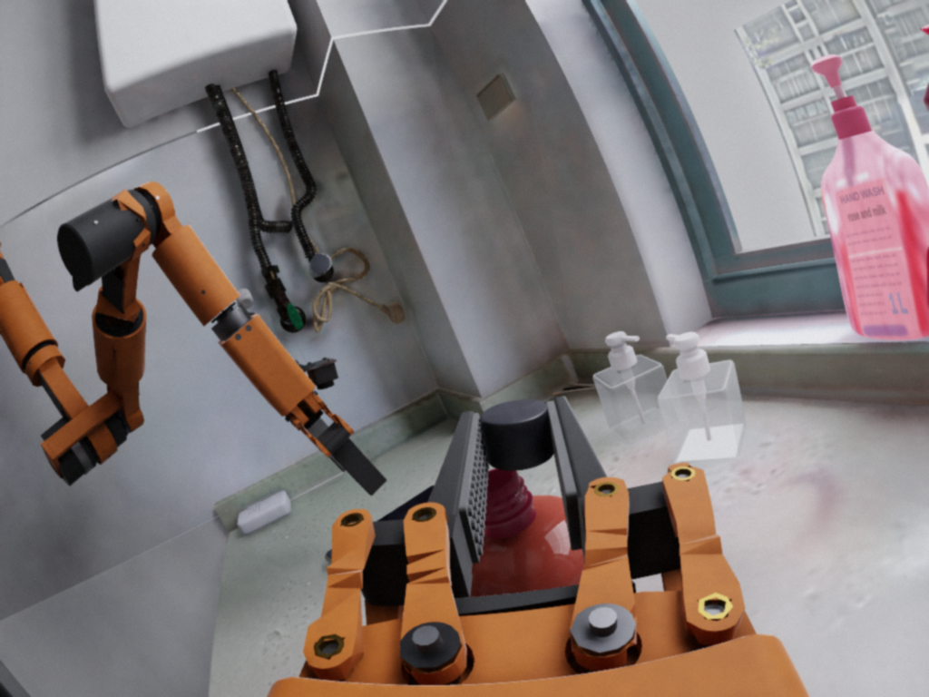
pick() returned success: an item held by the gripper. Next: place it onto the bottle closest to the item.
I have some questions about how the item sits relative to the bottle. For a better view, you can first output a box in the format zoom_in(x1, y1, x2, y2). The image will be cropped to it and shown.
zoom_in(440, 340, 650, 550)
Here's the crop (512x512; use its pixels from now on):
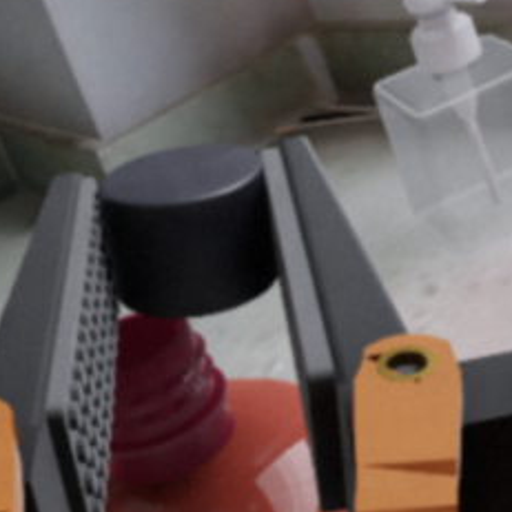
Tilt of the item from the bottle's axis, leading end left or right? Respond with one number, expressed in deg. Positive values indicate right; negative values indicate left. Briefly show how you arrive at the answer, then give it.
Leading end at x=198, y=281
10 mm back along its center line: x=188, y=223
If it were straight, that would be at x=176, y=226
The difference has a component of 13.0 px right
At about 6.49 px/mm, that's 13.0 / 6.49 = 2.0 mm
Its top leans asin(2.0 / 10) = 12° that way, so its leading end points left
=> -12
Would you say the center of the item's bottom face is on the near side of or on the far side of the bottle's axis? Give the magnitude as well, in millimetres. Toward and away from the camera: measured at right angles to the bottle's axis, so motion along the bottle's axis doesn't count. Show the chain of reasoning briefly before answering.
Leading end at x=198, y=281, bottle at x=126, y=343
Gap along the axis ≈ 9.1 mm
Pushed straight on, it lands at x=217, y=328
Its miss has a component of 22.3 px to the near side
Scale that way ≈ 2.69 px/mm
Offset = 22.3 / 2.69 = 8.3 mm
=> Near side, 8.3 mm
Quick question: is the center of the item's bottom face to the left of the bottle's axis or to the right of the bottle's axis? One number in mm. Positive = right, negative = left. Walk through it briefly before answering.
Leading end at x=198, y=281, bottle at x=126, y=343
Gap along the axis ≈ 9.1 mm
Pushed straight on, it lands at x=217, y=328
Its miss has a component of 89.9 px right
Scale that way ≈ 6.14 px/mm
Offset = 89.9 / 6.14 = 14.6 mm
=> 14.6
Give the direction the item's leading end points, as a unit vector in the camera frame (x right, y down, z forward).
[0.19, 0.97, 0.18]
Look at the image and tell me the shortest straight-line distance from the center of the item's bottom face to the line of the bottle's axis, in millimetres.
16.8 mm
